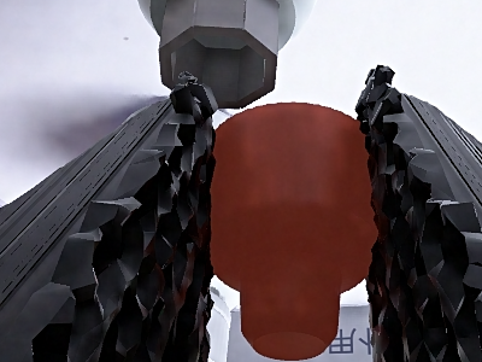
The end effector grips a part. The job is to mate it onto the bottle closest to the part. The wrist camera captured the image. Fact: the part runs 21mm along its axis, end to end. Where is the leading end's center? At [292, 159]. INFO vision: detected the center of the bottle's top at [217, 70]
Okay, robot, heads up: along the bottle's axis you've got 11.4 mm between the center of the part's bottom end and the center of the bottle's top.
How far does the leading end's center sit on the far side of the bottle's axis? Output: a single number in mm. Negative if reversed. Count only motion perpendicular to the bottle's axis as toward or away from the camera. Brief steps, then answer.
Leading end at [292, 159], bottle at [217, 70]
Gap along the axis ≈ 11.4 mm
Pushed straight on, it lands at [293, 81]
Its miss has a component of 6.0 px away from the camera
Scale that way ≈ 5.98 px/mm
Offset = 6.0 / 5.98 = 1.0 mm
=> 1.0
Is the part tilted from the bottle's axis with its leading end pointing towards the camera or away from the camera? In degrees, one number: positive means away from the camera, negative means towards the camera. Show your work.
Leading end at [292, 159]
20 mm back along its center line: [289, 335]
If it were straight, that would be at [288, 334]
The difference has a component of 1.4 px away from the camera
At about 4.69 px/mm, that's 1.4 / 4.69 = 0.3 mm
Its rear end leans asin(0.3 / 20) = 1° that way, so its leading end points towards the camera
=> -1
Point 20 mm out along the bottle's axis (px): [201, 216]
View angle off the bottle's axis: 46°
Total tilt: 1°
